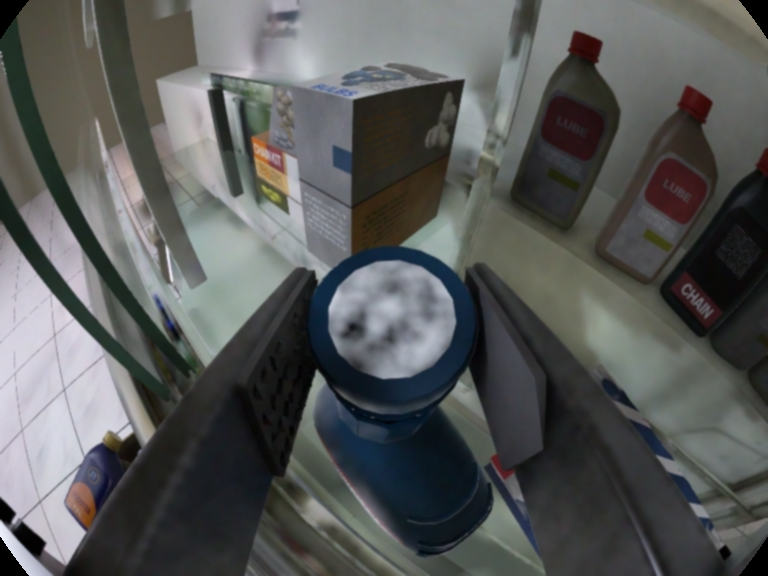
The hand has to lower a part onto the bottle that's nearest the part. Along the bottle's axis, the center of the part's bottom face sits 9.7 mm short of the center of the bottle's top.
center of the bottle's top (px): (388, 372)
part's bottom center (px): (391, 348)
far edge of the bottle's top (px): (397, 325)
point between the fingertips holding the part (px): (391, 307)
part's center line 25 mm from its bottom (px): (391, 315)
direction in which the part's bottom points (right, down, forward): [0.02, 0.46, 0.89]
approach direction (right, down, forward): [-0.07, 0.64, 0.76]
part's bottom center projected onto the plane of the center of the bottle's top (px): (389, 363)
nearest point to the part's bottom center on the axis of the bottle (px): (391, 358)
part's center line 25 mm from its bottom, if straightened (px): (401, 293)
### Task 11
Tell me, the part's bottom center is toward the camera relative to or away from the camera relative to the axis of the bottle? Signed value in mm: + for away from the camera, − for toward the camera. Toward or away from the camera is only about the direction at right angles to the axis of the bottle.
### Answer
3.2
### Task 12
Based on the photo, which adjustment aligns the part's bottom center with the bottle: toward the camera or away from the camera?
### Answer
toward
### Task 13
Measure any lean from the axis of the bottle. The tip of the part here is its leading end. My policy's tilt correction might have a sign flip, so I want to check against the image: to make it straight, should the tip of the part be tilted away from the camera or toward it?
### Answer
The tip should be tilted toward the camera.
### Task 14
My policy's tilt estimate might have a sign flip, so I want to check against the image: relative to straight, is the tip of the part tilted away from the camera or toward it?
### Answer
The tip is tilted away from the camera.
